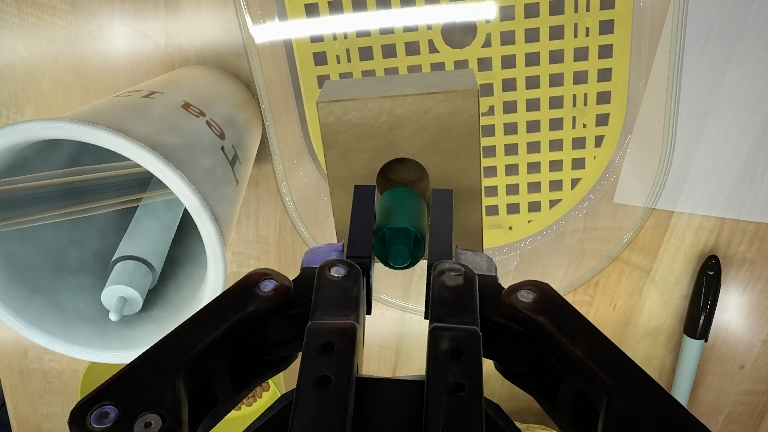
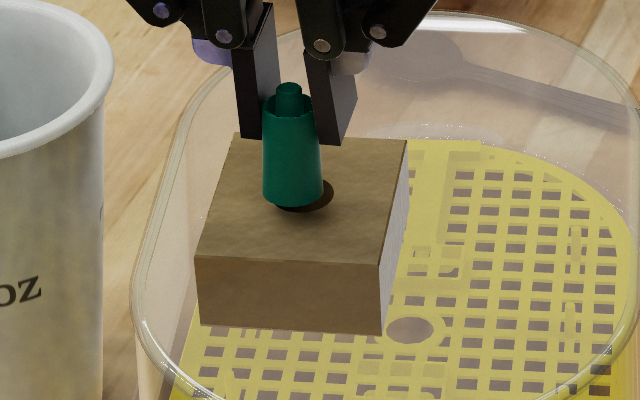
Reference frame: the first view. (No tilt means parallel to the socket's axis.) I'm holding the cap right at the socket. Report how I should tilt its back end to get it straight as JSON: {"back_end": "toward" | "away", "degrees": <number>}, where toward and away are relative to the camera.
{"back_end": "away", "degrees": 4.6}
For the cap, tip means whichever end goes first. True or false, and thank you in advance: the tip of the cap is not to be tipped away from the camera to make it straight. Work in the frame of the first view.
True
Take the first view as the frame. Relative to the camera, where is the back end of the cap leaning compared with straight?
Toward the camera
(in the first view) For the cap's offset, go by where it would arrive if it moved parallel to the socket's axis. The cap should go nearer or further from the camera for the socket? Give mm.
Nearer, 8.4 mm.
